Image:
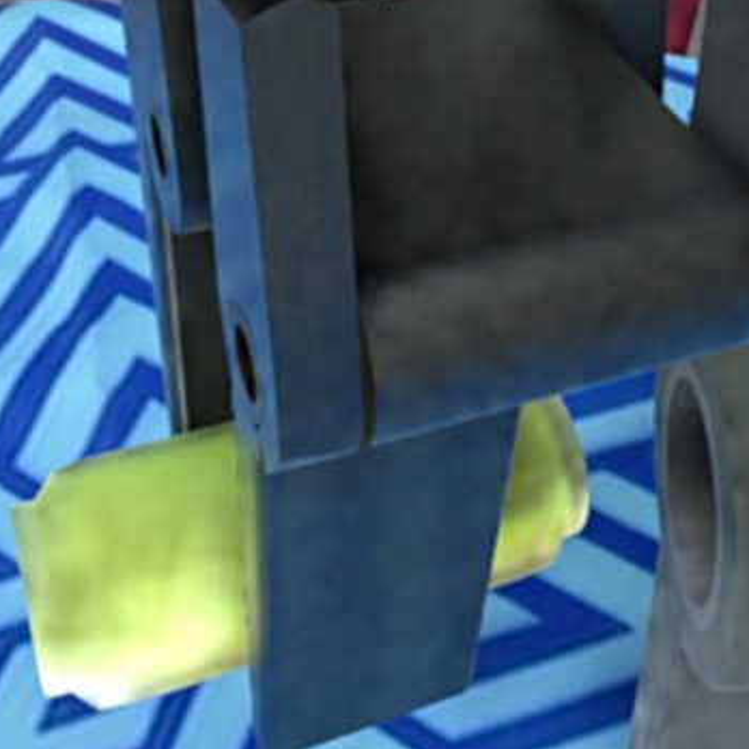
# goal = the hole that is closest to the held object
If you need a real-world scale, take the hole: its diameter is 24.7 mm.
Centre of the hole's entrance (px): (689, 489)
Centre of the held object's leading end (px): (550, 453)
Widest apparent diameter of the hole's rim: 232 px
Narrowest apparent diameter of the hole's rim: 47 px
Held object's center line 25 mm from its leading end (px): (337, 513)
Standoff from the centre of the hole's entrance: 14.8 mm
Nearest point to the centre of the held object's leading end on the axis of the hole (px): (555, 496)
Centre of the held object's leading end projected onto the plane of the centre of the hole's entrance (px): (680, 447)
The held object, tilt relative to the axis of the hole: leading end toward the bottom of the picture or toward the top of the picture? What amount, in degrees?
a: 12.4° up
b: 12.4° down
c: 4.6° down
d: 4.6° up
a
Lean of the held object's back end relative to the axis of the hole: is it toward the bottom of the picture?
Yes
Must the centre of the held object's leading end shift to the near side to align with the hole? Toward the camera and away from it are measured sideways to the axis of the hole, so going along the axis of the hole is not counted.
Yes
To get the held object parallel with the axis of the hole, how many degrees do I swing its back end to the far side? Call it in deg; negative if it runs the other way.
16.1
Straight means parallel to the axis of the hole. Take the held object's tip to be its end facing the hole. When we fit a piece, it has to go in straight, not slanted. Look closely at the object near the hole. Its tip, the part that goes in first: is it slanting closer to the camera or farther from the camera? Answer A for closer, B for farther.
B
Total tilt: 20.2°
